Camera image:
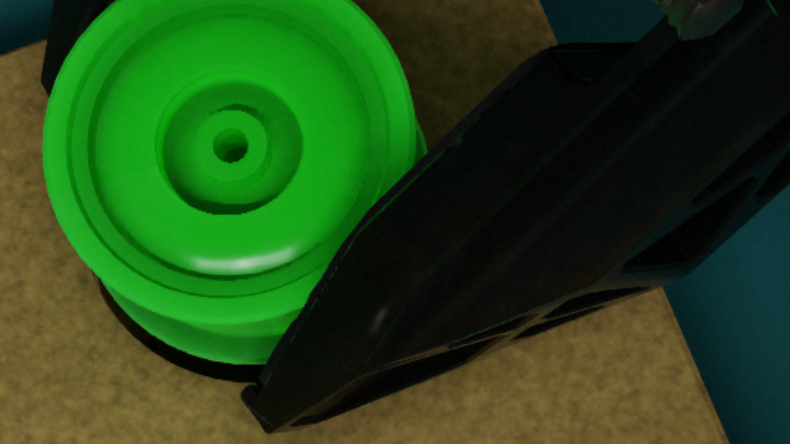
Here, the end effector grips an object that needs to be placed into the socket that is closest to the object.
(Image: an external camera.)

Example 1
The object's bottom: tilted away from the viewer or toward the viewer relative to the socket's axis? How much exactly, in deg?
6° away
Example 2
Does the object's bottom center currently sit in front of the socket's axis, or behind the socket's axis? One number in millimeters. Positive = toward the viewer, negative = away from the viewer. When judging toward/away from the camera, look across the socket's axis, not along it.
0
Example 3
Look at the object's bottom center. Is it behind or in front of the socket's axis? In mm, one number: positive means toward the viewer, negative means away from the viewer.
0
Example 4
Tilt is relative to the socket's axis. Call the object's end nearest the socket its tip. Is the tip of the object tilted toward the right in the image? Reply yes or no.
yes
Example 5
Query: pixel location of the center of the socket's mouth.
(258, 213)
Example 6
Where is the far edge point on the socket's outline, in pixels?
(225, 54)
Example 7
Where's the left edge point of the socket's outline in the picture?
(85, 249)
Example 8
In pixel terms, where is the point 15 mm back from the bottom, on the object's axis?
(234, 153)
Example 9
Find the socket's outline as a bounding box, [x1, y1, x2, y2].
[84, 51, 435, 382]
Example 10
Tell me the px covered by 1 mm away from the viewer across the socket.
9.6
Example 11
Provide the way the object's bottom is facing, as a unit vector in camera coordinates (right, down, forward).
[0.16, 0.25, 0.95]
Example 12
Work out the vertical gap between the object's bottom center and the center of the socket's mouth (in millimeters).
7
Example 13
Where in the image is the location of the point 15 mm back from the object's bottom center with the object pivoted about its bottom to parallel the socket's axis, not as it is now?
(242, 134)
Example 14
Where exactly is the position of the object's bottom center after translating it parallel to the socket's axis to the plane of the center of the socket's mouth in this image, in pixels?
(260, 218)
